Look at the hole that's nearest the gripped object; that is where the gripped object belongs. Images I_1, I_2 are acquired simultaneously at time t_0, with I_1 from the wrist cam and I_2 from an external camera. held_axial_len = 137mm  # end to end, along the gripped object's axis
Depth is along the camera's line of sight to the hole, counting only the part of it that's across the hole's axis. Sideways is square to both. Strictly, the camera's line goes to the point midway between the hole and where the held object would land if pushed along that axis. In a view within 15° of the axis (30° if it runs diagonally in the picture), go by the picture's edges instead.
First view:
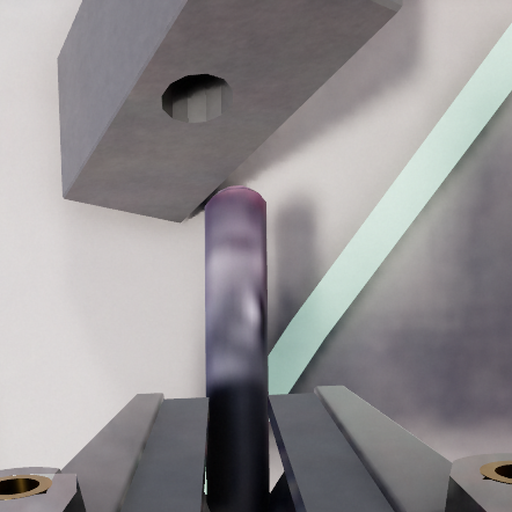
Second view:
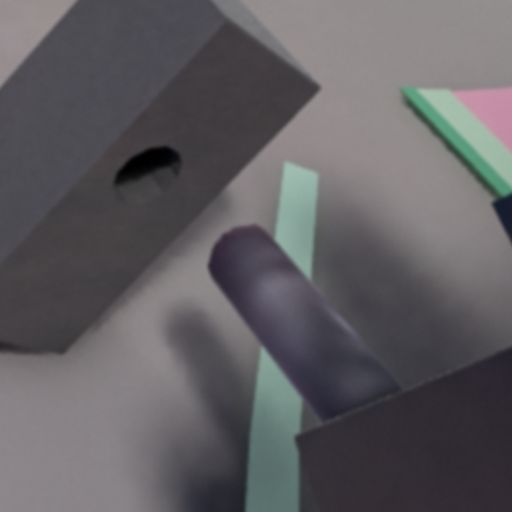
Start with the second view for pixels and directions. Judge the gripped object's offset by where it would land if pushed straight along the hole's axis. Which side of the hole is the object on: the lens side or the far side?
the far side

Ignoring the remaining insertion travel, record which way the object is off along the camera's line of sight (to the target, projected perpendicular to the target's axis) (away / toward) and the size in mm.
Away, 3.6 mm

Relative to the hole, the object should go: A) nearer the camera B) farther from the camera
A

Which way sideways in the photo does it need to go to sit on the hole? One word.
left

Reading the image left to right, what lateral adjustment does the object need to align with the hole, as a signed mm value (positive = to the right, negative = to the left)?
-5.4 mm

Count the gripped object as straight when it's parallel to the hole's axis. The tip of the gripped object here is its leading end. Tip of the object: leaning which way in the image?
Left

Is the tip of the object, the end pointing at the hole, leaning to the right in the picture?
No

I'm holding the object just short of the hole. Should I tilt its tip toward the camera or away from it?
Toward the camera.
